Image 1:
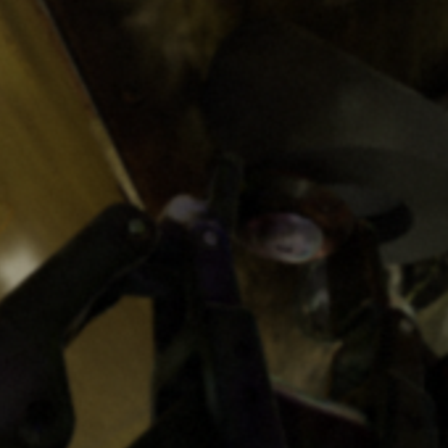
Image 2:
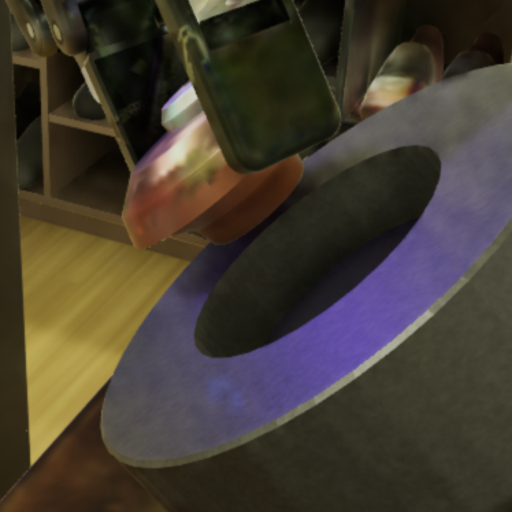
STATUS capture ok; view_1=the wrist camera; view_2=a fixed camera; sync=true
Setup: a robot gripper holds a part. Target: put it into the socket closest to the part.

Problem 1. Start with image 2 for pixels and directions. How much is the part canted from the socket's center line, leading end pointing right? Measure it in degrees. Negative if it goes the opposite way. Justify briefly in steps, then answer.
Leading end at x=260, y=206
20 mm back along its center line: x=195, y=133
If it were straight, that would be at x=197, y=132
The difference has a component of 2.4 px left
At about 5.09 px/mm, that's 2.4 / 5.09 = 0.5 mm
Its tail end leans asin(0.5 / 20) = 1° that way, so its leading end points right
Final answer: 1
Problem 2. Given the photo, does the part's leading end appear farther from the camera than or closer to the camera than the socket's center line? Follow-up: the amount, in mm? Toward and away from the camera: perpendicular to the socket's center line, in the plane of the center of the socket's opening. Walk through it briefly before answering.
Image 2: leading end at x=260, y=206, socket at x=311, y=247
Image 1: leading end at x=288, y=187, socket at x=343, y=219
Let g be the gap along the axis, d the offset away from image 2's camera, and s the offset to the right in image 2
s ≈ -2.3 mm
In image 2 it looks 12.7 mm out along the axis: 0.94 g + 0.33 d = 12.7
In image 1 it looks -10.2 mm out along the axis: 0.88 g - 0.39 d - 0.26 s = -10.2
Solving: g = 2.1 mm, d = 32.5 mm
Final answer: Farther, 32.5 mm
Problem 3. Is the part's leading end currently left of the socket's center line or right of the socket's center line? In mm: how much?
Left, 2.3 mm
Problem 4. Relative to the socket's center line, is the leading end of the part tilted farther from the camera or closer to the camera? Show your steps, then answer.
Leading end at x=260, y=206
20 mm back along its center line: x=195, y=133
If it were straight, that would be at x=197, y=132
The difference has a component of 1.0 px farther from the camera
At about 0.91 px/mm, that's 1.0 / 0.91 = 1.1 mm
Its tail end leans asin(1.1 / 20) = 3° that way, so its leading end points closer to the camera
Final answer: Closer
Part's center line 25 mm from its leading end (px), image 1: x=276, y=249
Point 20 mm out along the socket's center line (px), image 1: x=341, y=266
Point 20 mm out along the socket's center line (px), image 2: x=237, y=160
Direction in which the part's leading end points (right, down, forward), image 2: [0.66, 0.72, 0.19]
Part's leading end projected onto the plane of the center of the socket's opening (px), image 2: x=267, y=214
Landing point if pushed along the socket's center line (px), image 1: x=288, y=182
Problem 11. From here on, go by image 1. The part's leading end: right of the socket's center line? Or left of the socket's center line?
Left
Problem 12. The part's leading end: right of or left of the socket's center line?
Left
